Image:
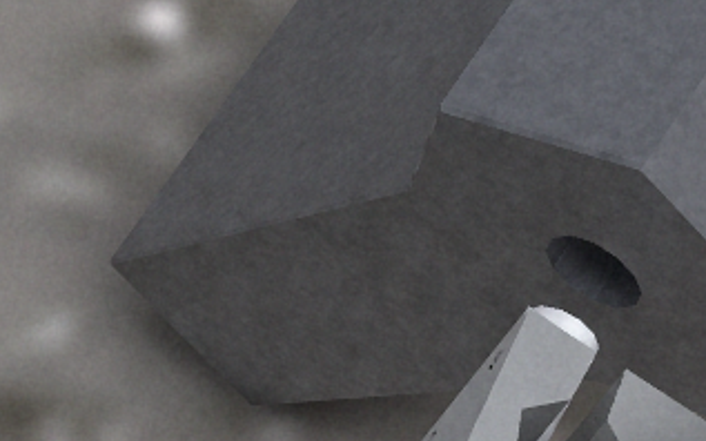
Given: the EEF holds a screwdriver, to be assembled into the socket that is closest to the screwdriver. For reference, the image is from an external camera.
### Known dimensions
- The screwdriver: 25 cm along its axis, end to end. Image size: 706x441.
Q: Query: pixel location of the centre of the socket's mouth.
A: [593, 271]
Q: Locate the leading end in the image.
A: [560, 333]
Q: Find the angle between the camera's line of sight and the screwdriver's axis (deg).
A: 59
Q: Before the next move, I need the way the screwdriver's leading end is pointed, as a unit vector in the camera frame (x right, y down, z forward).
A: [0.45, -0.75, 0.49]
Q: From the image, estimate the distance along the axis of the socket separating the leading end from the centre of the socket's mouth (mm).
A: 8.5
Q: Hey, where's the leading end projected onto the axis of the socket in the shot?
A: [550, 335]
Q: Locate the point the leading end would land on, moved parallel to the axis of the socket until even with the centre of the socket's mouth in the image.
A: [603, 270]
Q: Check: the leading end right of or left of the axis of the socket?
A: right
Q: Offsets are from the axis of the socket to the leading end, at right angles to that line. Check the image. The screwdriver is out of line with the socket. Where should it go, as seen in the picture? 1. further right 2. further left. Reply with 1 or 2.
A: 2
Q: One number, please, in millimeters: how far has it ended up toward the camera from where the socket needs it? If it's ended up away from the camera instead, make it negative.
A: +1.6 mm
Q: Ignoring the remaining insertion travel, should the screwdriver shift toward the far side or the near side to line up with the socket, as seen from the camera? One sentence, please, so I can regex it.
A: It should shift toward the far side.
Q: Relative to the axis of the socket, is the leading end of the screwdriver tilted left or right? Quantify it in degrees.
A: 4° left
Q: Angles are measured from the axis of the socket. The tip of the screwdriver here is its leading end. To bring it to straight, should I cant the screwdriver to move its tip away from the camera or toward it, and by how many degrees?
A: Tip toward the camera, 5°
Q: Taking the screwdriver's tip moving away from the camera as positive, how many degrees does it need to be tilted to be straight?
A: -5°
